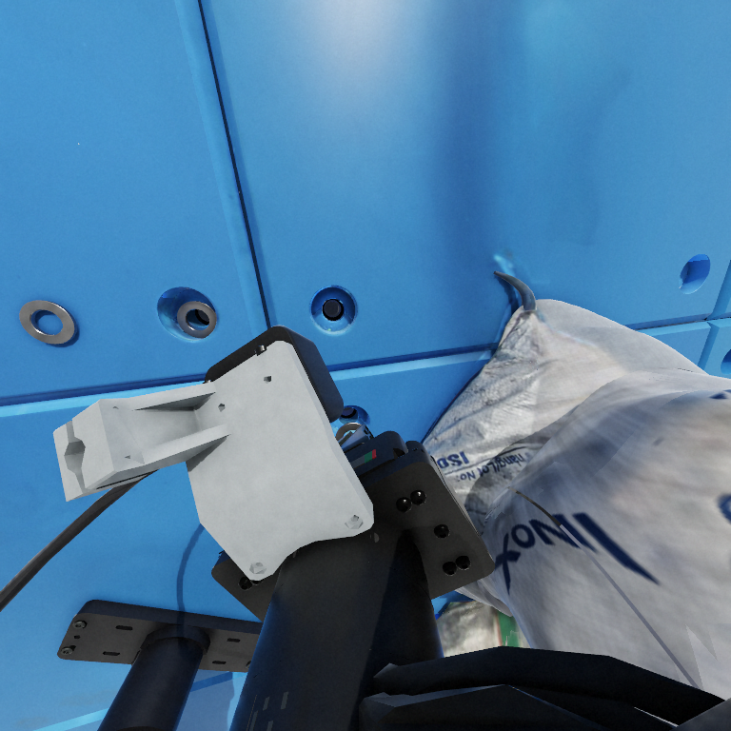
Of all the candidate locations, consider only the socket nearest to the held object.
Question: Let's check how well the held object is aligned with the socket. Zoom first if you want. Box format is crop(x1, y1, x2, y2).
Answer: crop(280, 370, 380, 470)
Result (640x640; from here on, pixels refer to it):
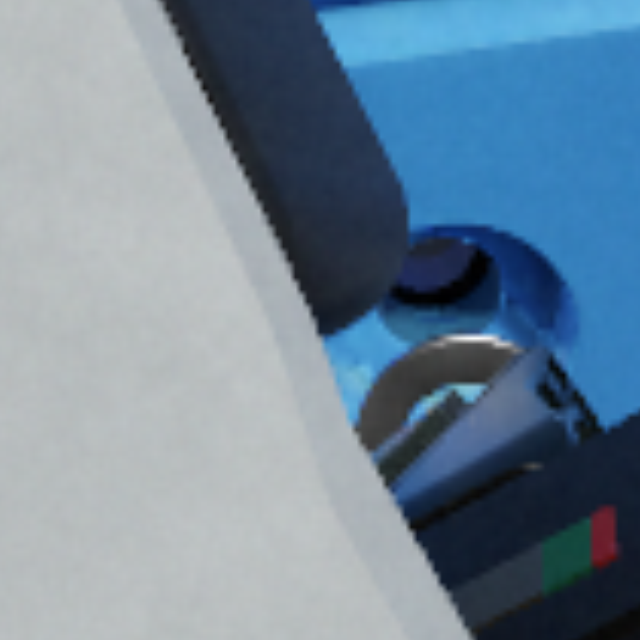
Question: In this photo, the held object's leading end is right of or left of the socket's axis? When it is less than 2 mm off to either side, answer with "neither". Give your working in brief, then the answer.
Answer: Leading end at (465, 438), socket at (449, 343)
Gap along the axis ≈ 27.3 mm
Pushed straight in, it lands at (446, 334)
Its miss has a component of 1.5 px left
Scale that way ≈ 6.57 px/mm
Offset = 1.5 / 6.57 = 0.2 mm
Answer: neither
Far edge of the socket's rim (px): (470, 455)
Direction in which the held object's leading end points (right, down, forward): [-0.09, -0.11, 0.99]
